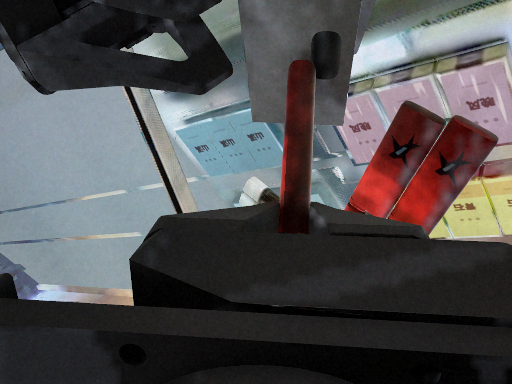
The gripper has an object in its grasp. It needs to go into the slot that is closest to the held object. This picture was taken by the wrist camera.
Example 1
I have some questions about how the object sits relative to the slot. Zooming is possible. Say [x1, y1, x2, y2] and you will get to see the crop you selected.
[170, 0, 450, 280]
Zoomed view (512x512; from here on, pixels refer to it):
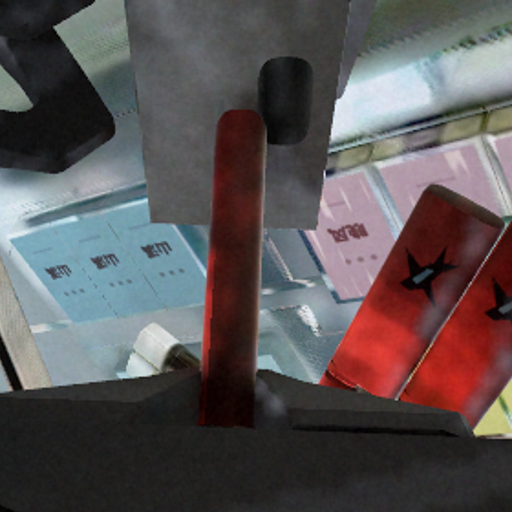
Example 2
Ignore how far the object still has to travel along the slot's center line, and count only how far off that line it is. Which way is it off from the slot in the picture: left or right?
Left
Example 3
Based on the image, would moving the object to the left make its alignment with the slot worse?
Yes
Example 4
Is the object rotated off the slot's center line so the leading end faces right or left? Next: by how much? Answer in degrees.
1 degree left
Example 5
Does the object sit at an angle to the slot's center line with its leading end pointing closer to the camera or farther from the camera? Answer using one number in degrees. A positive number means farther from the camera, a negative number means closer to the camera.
-9
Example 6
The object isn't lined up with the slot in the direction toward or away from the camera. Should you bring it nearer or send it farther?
Nearer
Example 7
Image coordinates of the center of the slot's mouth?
(284, 103)
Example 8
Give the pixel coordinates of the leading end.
(241, 139)
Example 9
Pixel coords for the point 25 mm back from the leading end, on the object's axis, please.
(235, 247)
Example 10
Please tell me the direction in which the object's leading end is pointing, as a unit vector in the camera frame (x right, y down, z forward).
[0.08, -0.94, 0.34]
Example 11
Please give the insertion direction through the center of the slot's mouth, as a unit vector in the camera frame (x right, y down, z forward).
[0.11, -0.87, 0.49]
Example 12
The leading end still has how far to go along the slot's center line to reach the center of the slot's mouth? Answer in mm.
4 mm
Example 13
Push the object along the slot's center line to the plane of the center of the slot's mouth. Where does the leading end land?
(242, 123)
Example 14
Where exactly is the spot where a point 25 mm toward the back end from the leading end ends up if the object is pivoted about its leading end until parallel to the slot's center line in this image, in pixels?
(233, 236)
